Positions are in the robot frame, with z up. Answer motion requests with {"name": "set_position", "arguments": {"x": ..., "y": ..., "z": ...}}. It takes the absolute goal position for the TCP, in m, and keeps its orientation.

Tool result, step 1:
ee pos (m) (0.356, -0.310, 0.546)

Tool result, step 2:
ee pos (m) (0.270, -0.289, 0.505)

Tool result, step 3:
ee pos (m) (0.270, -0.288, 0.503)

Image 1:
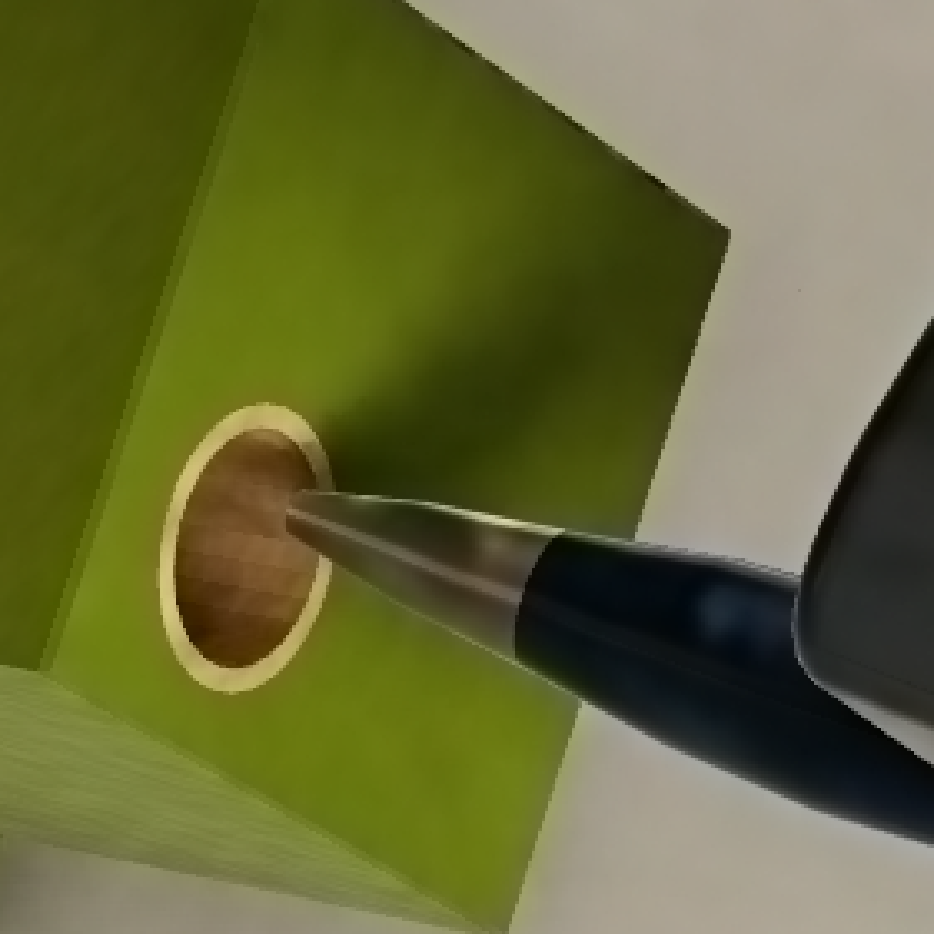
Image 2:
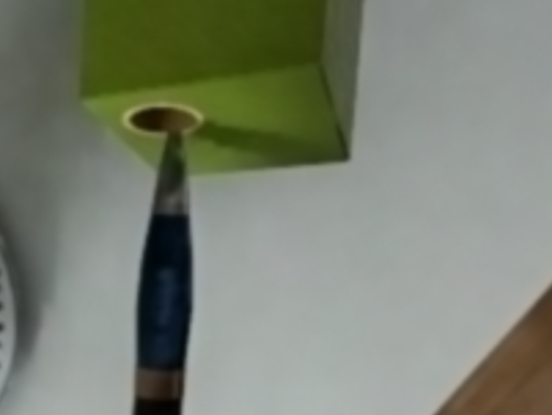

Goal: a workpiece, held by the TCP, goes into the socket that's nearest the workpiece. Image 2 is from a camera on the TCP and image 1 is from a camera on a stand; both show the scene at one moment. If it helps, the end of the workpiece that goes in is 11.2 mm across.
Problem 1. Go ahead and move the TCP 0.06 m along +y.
{"name": "set_position", "arguments": {"x": 0.270, "y": -0.228, "z": 0.503}}
